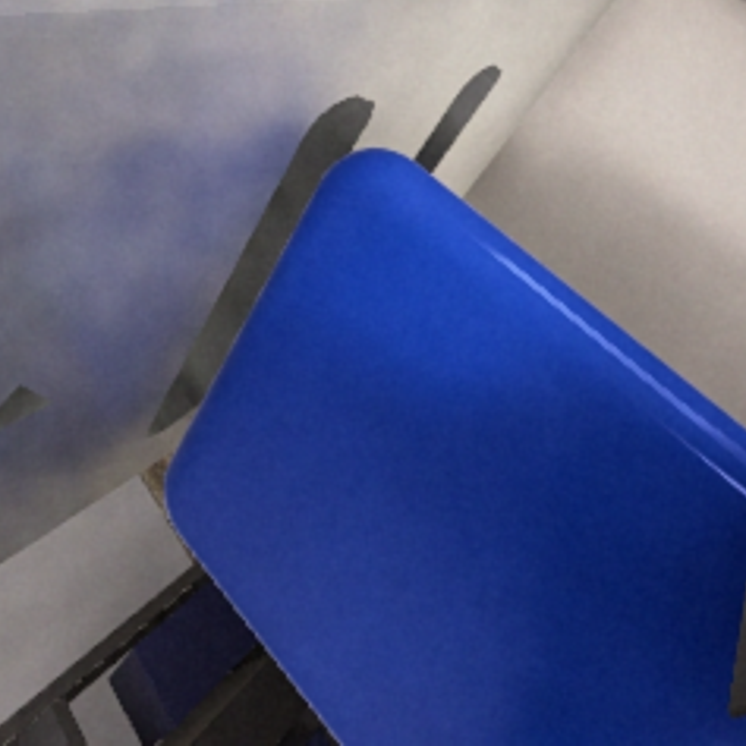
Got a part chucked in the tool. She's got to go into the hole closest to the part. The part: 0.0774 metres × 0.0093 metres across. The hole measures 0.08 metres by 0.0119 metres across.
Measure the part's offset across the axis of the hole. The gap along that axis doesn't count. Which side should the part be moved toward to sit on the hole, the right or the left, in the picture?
right
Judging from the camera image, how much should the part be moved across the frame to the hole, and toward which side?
2.9 mm toward the right
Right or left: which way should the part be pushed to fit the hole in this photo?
It should be pushed to the right.
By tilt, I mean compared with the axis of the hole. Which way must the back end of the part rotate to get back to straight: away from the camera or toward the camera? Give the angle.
Away from the camera, 2°
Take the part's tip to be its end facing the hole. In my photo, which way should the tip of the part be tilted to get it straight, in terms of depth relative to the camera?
Toward the camera
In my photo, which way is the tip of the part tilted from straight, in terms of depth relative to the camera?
Away from the camera
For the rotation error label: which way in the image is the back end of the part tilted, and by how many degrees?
Right, 6°
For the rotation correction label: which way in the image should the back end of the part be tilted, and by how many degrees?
Left, 6°
